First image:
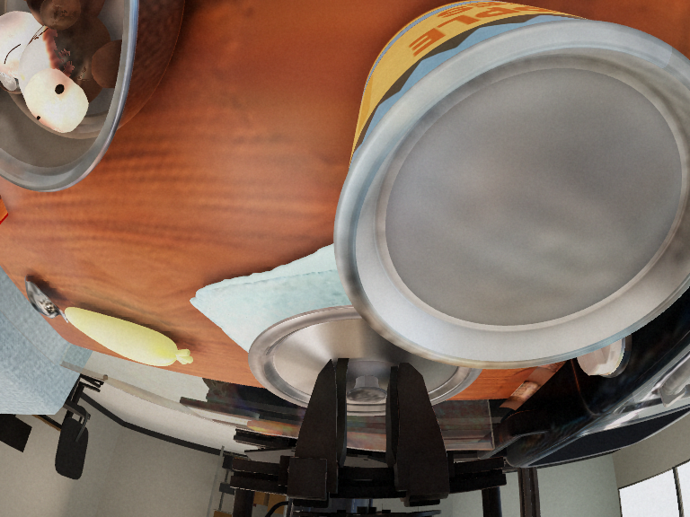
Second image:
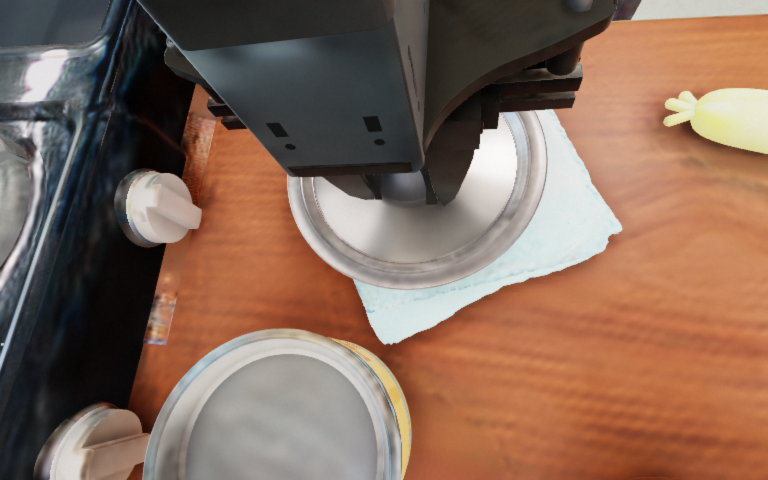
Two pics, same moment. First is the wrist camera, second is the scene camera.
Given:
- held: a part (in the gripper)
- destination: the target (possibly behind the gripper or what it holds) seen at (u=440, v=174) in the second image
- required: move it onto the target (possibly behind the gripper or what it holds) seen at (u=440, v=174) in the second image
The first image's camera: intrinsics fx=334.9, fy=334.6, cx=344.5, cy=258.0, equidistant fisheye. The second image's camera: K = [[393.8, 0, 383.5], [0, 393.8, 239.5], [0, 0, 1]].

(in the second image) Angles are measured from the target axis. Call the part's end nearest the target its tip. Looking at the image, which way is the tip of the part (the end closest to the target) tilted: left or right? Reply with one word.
right

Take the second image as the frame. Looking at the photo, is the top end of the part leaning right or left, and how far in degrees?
Left, 3°

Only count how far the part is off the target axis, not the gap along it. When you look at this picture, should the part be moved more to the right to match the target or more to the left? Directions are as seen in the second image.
right
